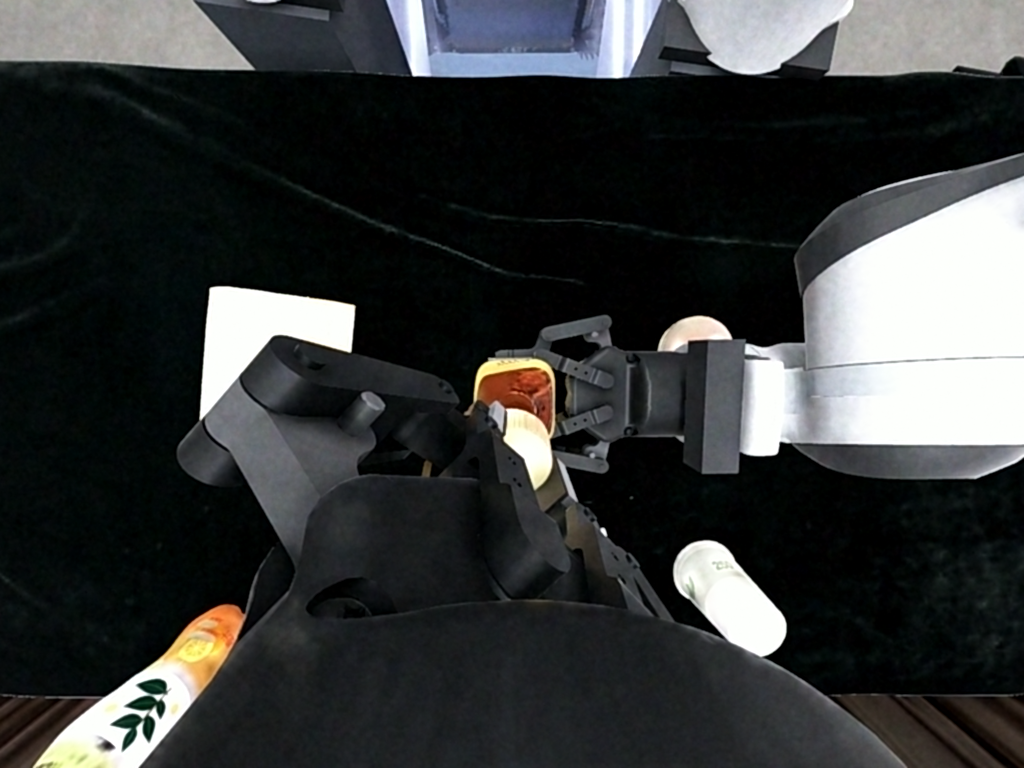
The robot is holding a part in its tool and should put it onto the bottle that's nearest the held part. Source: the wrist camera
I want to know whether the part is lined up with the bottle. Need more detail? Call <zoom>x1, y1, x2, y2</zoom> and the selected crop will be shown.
<zoom>450, 360, 560, 470</zoom>
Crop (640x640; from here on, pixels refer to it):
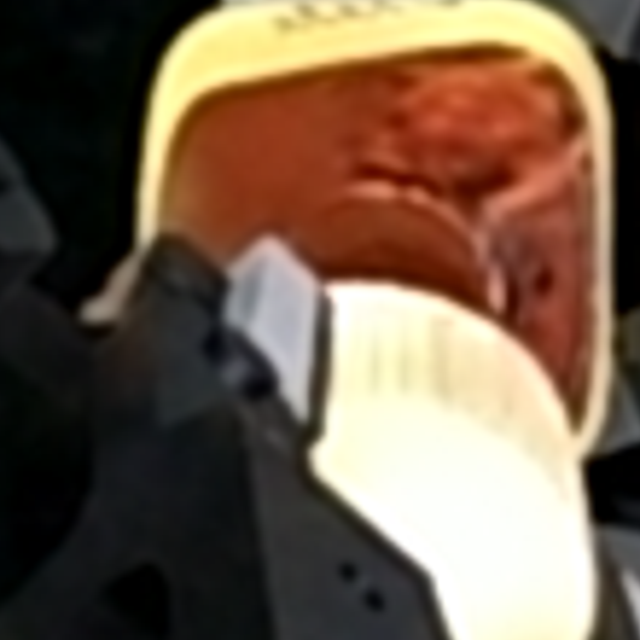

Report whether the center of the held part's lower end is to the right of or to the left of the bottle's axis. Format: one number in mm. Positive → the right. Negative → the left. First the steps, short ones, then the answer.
Leading end at x=382, y=463, bottle at x=381, y=350
Gap along the axis ≈ 26.7 mm
Pushed straight on, it lands at x=377, y=392
Its miss has a component of 3.9 px to the left
Scale that way ≈ 10.65 px/mm
Offset = 3.9 / 10.65 = 0.4 mm
=> -0.4

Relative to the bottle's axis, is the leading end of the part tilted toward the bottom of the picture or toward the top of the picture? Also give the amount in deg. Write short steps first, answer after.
Leading end at x=382, y=463
10 mm back along its center line: x=380, y=511
If it were straight, that would be at x=384, y=495
The difference has a component of 15.4 px toward the bottom of the picture
At about 12.91 px/mm, that's 15.4 / 12.91 = 1.2 mm
Its tail end leans asin(1.2 / 10) = 7° that way, so its leading end points toward the top of the picture
=> 7° up

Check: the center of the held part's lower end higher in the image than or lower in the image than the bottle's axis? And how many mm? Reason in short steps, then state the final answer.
Leading end at x=382, y=463, bottle at x=381, y=350
Gap along the axis ≈ 26.7 mm
Pushed straight on, it lands at x=377, y=392
Its miss has a component of 42.2 px toward the bottom of the picture
Scale that way ≈ 10.51 px/mm
Offset = 42.2 / 10.51 = 4.0 mm
=> 4.0 mm lower
